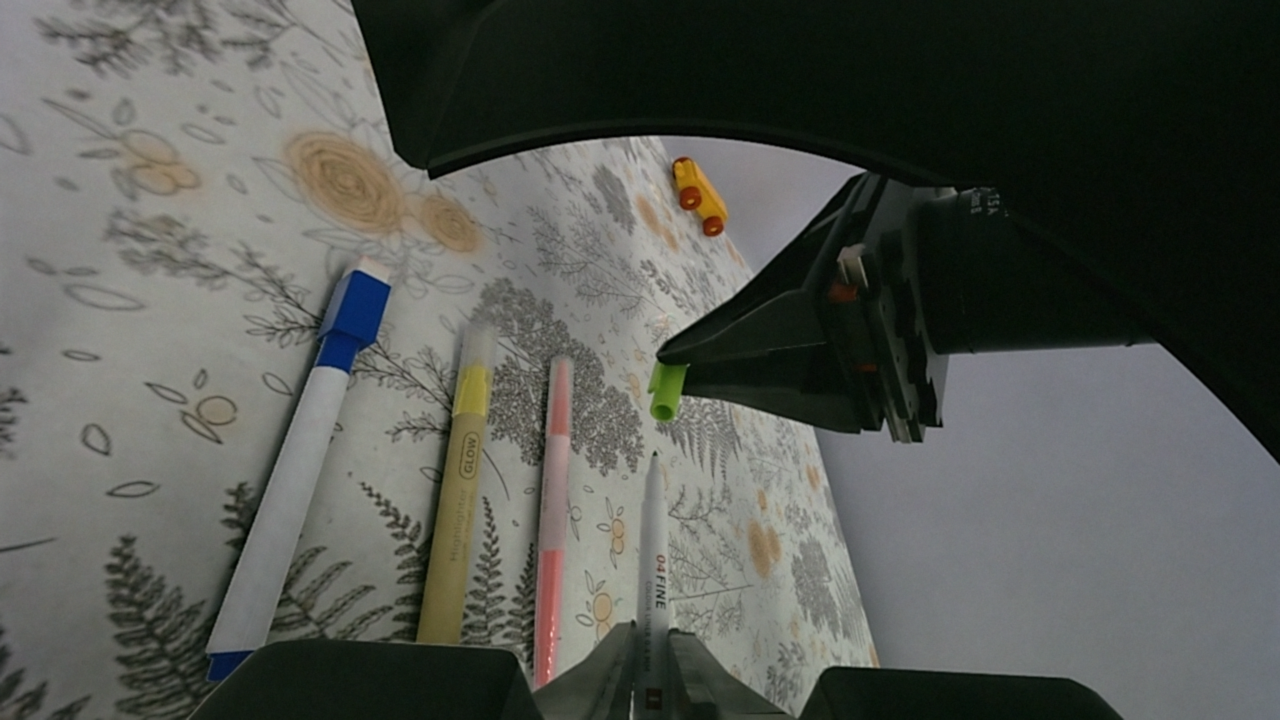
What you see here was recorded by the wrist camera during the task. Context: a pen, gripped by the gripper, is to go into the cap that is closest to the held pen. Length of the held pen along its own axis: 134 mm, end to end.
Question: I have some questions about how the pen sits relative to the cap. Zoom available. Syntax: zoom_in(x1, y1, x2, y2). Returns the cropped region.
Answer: zoom_in(580, 370, 740, 530)
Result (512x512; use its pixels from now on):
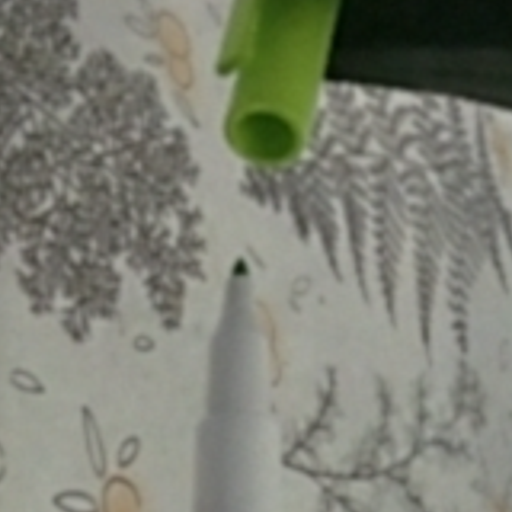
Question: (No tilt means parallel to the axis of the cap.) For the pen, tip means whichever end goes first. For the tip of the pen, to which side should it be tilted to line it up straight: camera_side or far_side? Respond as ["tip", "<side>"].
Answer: ["tip", "far_side"]
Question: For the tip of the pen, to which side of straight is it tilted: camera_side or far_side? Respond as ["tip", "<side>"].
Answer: ["tip", "camera_side"]
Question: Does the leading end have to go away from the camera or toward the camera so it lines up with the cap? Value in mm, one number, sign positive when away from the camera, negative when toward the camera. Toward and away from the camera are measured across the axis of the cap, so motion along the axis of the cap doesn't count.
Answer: -11.3
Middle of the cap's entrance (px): x=264, y=135
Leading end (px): x=240, y=257
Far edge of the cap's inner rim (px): x=258, y=158
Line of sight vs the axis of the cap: 44°
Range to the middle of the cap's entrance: 18.2 cm
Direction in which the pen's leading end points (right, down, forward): [0.04, -0.71, 0.70]
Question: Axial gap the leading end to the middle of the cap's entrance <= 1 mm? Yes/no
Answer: No
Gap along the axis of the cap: 11.2 mm
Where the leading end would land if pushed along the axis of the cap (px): x=255, y=196
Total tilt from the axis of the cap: 14°
